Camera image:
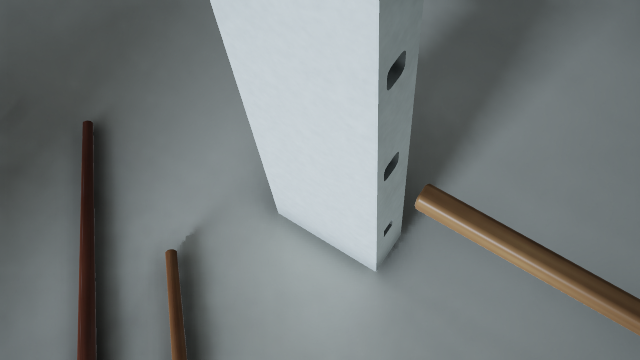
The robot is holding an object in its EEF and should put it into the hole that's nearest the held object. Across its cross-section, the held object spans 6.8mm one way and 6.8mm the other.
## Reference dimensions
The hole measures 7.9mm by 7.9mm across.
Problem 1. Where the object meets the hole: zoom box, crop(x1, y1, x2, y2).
crop(350, 70, 560, 280)
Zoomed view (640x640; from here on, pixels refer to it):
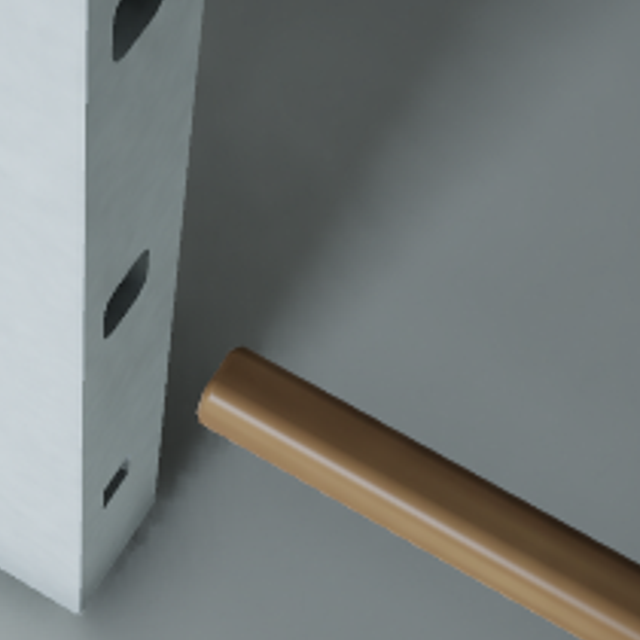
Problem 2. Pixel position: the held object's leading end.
(214, 380)
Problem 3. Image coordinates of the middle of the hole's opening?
(126, 294)
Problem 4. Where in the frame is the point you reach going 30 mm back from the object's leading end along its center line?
(526, 555)
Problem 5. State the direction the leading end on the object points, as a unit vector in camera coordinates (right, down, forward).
[-0.84, -0.49, 0.25]
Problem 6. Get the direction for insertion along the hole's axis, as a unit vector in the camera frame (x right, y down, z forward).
[-0.82, -0.47, 0.32]
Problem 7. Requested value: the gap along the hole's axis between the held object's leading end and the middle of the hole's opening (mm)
12 mm
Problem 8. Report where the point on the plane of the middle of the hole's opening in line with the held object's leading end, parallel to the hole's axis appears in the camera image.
(101, 319)
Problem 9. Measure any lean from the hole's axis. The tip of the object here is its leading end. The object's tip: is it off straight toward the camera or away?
Toward, by 4°.
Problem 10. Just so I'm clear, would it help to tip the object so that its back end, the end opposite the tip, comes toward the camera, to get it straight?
Yes
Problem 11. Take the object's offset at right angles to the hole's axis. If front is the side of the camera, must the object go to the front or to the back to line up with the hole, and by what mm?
To the back, 4 mm.
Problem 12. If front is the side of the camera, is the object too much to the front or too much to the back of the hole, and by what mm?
Too much to the front, 4 mm.
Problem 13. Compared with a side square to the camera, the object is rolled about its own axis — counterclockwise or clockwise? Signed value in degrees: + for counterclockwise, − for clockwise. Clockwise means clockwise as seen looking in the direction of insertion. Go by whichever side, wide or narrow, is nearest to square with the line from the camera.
-28
